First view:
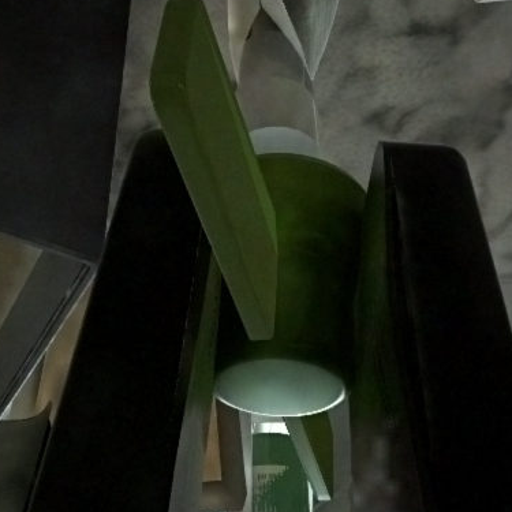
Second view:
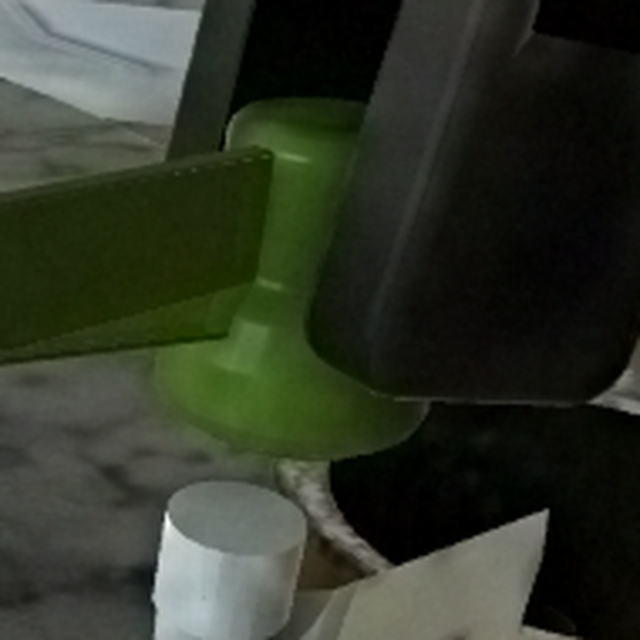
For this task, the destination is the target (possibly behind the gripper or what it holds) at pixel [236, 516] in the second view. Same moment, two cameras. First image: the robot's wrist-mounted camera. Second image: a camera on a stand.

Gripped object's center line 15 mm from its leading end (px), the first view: x=276, y=332
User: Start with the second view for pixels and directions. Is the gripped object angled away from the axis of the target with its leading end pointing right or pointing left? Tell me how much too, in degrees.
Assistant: 1.1° right
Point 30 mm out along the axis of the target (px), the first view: x=285, y=426
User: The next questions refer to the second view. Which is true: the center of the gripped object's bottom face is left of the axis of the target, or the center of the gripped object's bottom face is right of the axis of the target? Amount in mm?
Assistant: 1.9 mm right
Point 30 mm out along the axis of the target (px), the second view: x=315, y=91
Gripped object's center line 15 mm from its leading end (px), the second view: x=321, y=203
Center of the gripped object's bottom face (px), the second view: x=284, y=420
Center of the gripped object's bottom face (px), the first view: x=282, y=200
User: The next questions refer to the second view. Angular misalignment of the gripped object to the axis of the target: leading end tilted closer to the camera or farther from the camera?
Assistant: Closer
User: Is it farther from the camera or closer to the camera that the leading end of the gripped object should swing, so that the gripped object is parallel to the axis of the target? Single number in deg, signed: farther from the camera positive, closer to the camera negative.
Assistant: 4.5
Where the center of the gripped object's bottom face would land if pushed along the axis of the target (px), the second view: x=265, y=514
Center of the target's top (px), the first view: x=274, y=158
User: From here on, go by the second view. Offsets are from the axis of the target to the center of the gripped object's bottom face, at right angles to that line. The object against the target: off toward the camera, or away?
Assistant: away
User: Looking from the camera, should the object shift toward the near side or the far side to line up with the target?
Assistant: Near side
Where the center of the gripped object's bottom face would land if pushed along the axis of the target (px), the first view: x=279, y=145
